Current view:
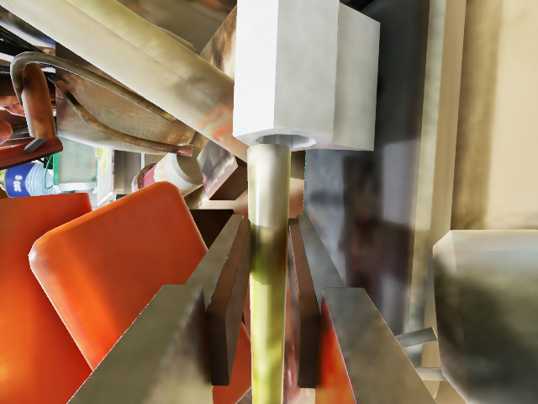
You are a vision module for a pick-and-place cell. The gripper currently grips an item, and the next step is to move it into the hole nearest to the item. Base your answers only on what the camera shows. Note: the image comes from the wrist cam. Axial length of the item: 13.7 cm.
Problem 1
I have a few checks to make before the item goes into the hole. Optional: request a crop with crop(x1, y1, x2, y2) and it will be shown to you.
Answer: crop(150, 120, 380, 350)
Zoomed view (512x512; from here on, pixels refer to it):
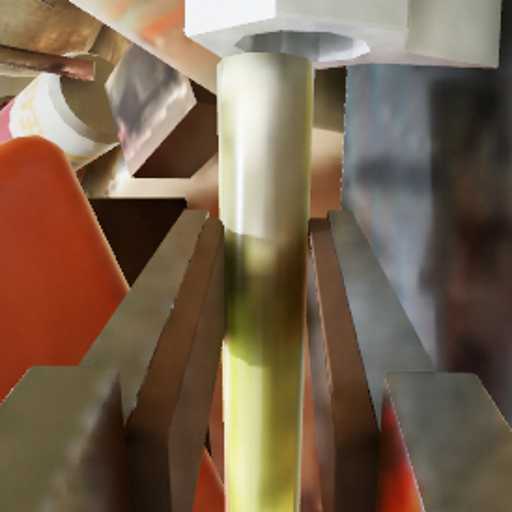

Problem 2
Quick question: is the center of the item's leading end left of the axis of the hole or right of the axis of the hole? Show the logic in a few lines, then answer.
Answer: Leading end at (265, 65), hole at (302, 48)
Gap along the axis ≈ 2.2 mm
Pushed straight in, it lands at (266, 50)
Its miss has a component of 35.6 px left
Scale that way ≈ 6.88 px/mm
Offset = 35.6 / 6.88 = 5.2 mm
So: Left

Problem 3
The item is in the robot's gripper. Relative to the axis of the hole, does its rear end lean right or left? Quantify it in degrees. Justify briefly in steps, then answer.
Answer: Leading end at (265, 65)
50 mm back along its center line: (263, 408)
If it were straight, that would be at (252, 400)
The difference has a component of 11.5 px right
At about 6.76 px/mm, that's 11.5 / 6.76 = 1.7 mm
Its rear end leans asin(1.7 / 50) = 2° that way, so its leading end points left
So: Right, 2 degrees

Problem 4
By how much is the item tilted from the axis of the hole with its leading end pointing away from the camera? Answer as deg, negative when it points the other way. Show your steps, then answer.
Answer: If it were straight, the item would be seen about 80° from end-on
It's seen about 77° from end-on
Its rear end leans 80 - 77 = 3° closer to the camera, so its leading end points farther from the camera
So: +3

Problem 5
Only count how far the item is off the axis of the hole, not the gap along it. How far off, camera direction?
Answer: 2.6 mm too far from the camera.

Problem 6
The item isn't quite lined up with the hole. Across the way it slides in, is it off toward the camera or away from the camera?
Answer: away

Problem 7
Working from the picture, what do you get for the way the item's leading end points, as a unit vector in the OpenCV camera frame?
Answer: [0.01, -1.00, 0.03]
